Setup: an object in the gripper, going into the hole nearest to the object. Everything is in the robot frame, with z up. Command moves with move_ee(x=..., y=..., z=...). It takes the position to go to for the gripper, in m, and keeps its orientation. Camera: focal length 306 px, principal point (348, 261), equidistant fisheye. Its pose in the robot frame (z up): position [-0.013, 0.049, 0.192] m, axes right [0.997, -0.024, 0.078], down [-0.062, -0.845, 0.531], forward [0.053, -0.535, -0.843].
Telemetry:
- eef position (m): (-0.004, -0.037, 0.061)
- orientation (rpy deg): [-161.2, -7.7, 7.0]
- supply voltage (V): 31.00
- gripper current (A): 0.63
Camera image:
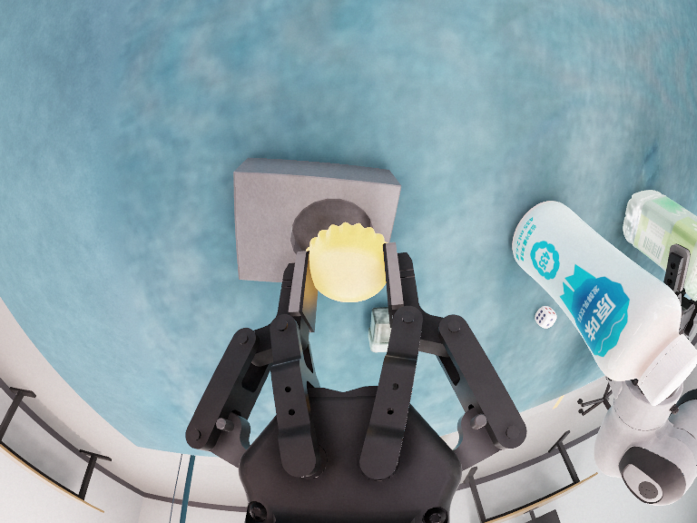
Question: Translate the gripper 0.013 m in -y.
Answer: move_ee(x=-0.004, y=-0.050, z=0.061)
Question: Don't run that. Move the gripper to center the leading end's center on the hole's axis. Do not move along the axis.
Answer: move_ee(x=-0.013, y=-0.034, z=0.061)
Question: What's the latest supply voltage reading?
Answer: 31.00 V
